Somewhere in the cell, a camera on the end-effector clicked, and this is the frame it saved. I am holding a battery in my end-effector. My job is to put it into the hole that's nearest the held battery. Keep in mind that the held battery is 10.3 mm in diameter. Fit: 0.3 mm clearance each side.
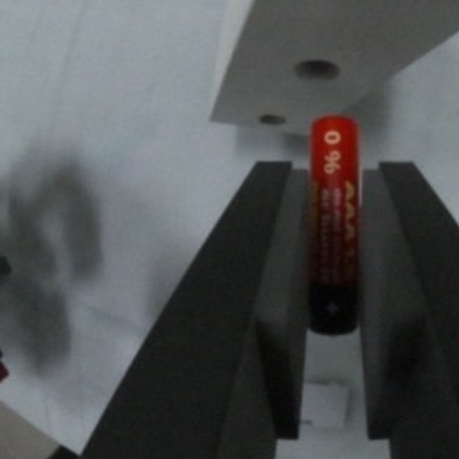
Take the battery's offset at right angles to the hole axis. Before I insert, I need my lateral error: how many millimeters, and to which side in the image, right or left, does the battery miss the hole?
4 mm, right
